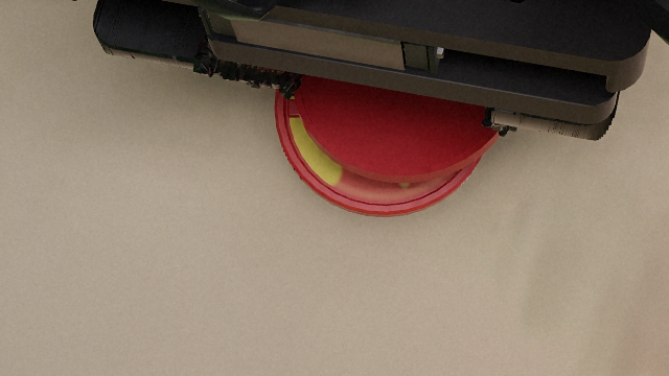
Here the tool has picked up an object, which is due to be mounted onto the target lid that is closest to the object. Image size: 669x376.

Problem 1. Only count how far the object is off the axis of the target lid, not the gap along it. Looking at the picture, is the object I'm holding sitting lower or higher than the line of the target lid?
higher

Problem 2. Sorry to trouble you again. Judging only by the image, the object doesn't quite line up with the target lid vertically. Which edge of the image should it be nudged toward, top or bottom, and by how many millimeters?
Bottom, 3.5 mm

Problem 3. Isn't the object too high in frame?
Yes

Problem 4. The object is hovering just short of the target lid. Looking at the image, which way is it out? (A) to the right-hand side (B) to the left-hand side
A

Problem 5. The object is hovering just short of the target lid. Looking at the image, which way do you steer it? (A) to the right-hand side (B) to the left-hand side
B

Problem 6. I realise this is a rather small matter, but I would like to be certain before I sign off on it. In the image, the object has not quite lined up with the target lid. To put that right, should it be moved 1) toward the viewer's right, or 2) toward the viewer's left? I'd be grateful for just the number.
2

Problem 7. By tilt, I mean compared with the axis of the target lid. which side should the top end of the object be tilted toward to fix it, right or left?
right

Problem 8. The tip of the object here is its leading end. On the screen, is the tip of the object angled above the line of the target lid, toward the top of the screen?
No

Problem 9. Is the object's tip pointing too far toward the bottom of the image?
Yes

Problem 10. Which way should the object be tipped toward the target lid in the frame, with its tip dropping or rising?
rising
